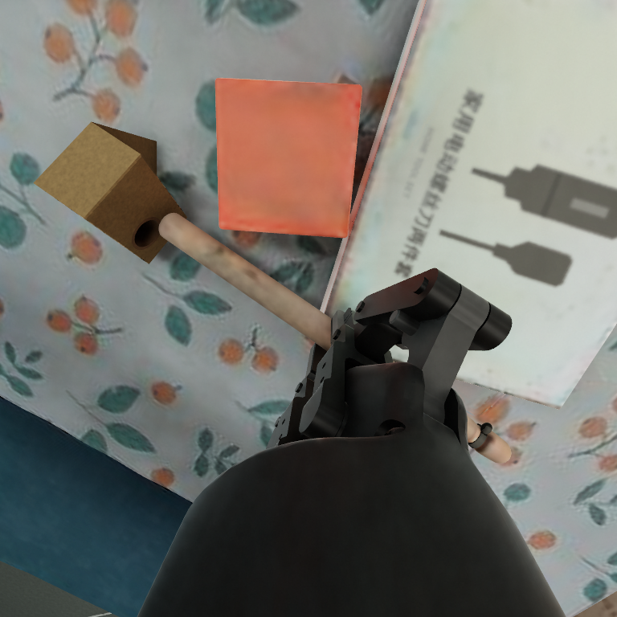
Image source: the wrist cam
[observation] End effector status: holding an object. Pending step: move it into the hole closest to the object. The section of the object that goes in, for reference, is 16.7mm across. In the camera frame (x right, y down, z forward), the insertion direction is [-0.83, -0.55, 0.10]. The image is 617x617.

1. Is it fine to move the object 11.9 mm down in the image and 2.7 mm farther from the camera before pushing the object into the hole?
Yes. It's already straight, so go ahead.
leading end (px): [165, 221]
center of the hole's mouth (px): [147, 233]
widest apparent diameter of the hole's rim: 31 px
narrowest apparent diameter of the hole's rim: 19 px
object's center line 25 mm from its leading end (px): [198, 244]
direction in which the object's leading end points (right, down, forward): [-0.82, -0.56, 0.07]
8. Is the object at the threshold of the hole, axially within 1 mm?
no
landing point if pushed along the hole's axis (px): [156, 216]
